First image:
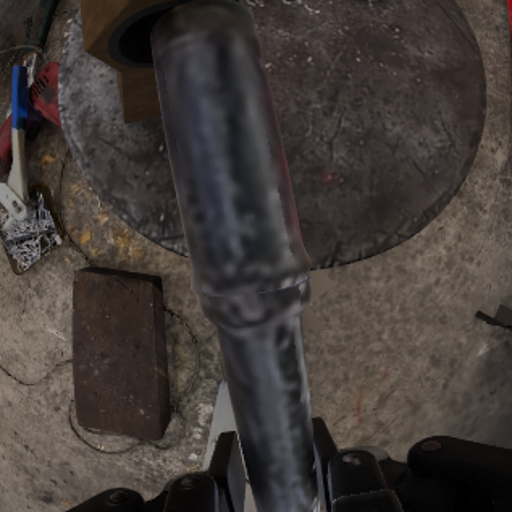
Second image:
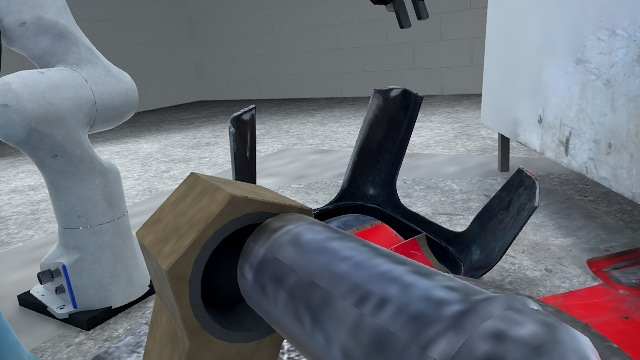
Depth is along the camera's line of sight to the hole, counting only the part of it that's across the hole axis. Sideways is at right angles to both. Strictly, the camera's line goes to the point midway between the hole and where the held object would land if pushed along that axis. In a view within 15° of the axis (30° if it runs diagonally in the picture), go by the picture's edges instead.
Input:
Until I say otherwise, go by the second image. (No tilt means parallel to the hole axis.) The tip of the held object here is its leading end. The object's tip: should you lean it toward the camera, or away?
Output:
toward
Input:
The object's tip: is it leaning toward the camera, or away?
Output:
away
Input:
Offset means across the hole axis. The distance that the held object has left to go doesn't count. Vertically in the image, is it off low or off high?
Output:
High
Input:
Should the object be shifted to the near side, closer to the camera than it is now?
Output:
Yes
